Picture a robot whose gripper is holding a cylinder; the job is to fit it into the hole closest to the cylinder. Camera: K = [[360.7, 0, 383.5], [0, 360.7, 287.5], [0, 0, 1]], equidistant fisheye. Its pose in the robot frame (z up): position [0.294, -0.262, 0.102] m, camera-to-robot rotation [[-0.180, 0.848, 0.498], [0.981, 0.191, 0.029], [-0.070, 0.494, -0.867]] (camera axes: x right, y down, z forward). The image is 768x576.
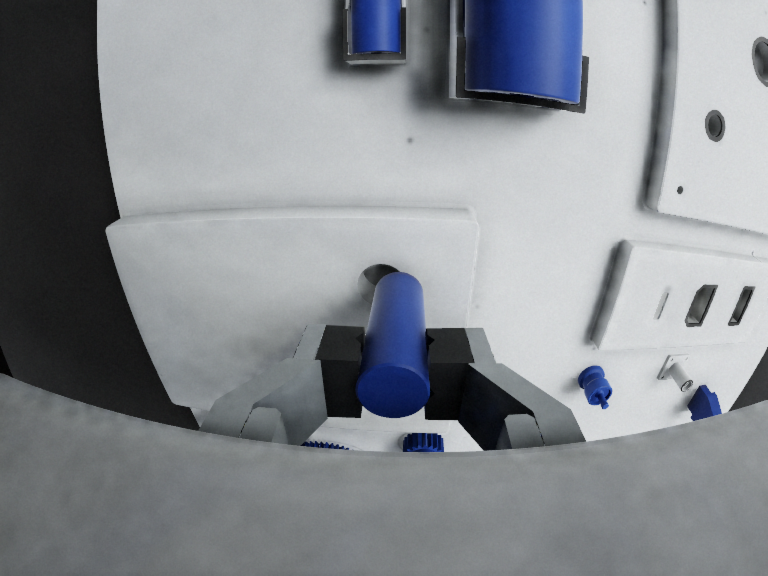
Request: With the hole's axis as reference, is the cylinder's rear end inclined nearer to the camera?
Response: Yes
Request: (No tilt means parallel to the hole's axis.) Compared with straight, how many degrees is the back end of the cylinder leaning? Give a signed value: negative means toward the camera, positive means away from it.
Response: -5°
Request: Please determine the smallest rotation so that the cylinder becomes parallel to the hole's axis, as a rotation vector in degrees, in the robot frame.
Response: [-1, 5, 0]
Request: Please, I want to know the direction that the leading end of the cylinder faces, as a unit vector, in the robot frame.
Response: [0.08, 0.01, -1.00]
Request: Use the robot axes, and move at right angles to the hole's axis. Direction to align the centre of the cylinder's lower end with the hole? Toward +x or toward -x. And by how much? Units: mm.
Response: 1 mm +x
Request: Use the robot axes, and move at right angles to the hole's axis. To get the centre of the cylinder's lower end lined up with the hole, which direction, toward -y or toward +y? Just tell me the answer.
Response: -y
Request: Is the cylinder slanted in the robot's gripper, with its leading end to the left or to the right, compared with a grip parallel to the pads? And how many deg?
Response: 1 degree right
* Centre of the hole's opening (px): (381, 286)
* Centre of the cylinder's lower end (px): (399, 293)
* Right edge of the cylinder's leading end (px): (423, 296)
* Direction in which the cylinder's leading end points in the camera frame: [0.06, -0.42, 0.90]
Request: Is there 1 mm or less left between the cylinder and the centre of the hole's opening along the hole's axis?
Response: No
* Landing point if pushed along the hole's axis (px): (399, 287)
